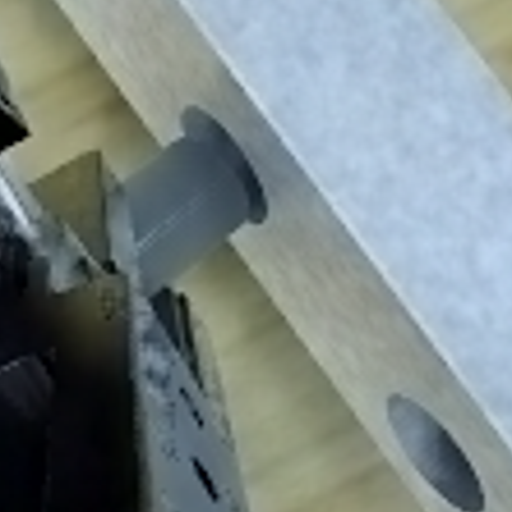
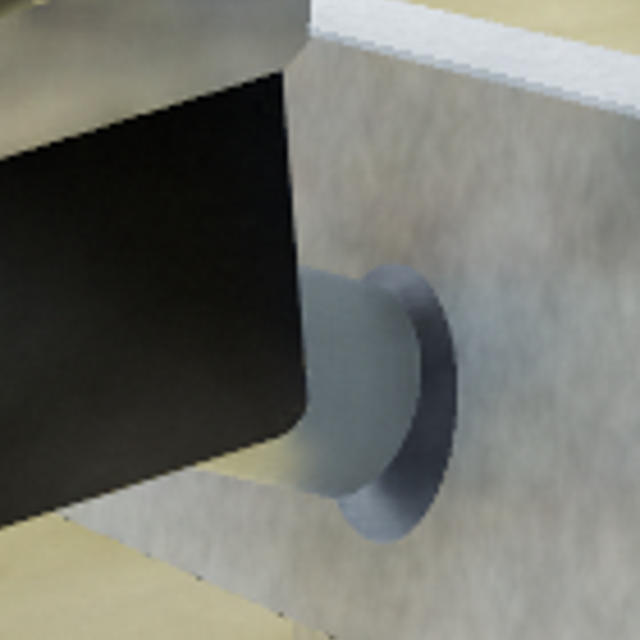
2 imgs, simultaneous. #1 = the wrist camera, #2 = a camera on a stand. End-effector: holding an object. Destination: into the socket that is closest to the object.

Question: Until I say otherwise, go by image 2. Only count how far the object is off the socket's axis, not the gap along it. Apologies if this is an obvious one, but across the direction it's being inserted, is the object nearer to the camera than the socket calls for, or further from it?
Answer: nearer

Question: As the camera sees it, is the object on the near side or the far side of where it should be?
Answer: the near side

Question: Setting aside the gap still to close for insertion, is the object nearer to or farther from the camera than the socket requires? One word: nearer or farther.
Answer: nearer

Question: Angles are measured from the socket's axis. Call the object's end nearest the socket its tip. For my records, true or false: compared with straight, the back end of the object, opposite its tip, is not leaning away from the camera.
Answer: True

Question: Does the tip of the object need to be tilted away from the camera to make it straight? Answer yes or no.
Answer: no

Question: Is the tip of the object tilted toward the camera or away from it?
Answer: away

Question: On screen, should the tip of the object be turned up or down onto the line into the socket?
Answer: up
